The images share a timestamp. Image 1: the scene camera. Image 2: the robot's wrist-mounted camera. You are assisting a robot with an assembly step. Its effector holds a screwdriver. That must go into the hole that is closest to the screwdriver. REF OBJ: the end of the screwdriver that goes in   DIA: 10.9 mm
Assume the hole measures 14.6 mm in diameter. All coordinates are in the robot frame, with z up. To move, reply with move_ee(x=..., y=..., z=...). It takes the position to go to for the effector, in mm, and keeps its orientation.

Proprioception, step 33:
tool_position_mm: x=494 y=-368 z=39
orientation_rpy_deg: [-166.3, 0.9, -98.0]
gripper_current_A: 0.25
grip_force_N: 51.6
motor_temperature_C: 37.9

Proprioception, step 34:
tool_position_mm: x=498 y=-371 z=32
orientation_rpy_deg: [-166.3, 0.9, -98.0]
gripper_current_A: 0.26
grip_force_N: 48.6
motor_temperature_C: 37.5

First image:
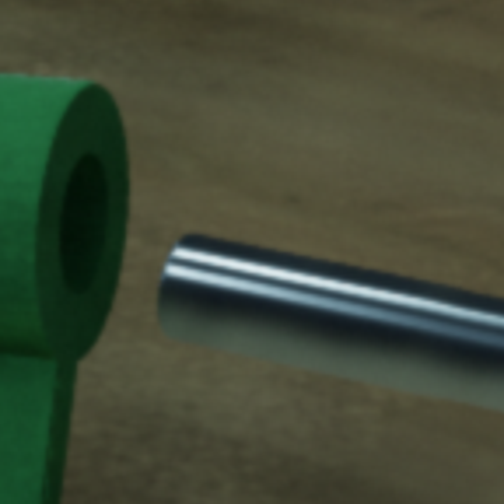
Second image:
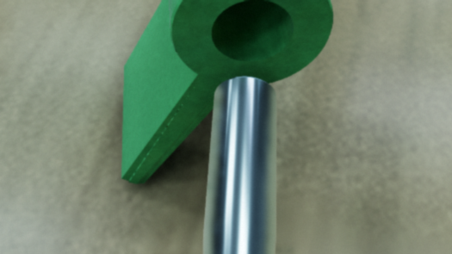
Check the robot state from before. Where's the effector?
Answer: x=498 y=-371 z=32
